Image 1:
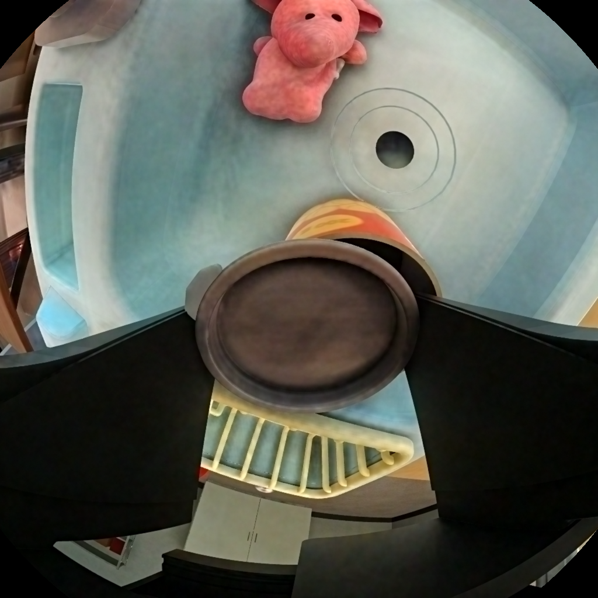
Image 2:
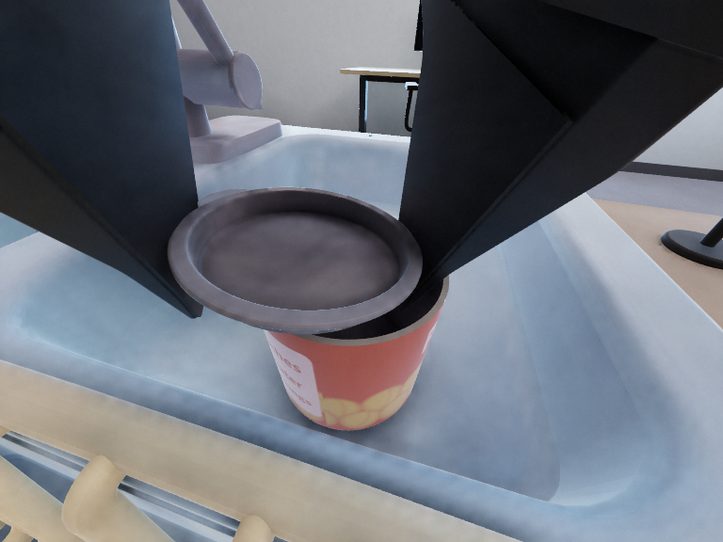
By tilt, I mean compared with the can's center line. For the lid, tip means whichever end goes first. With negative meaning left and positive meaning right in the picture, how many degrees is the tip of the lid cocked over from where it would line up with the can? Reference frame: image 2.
-8°
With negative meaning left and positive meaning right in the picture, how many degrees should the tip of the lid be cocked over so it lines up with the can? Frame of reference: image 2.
8°
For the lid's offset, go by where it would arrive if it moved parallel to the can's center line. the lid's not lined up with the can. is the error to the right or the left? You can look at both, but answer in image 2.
to the left
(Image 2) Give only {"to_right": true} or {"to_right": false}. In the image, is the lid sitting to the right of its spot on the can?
{"to_right": false}
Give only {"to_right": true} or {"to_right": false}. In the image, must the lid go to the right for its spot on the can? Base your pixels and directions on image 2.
{"to_right": true}
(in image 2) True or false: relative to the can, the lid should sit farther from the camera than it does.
True
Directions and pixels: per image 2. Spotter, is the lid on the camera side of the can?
Yes
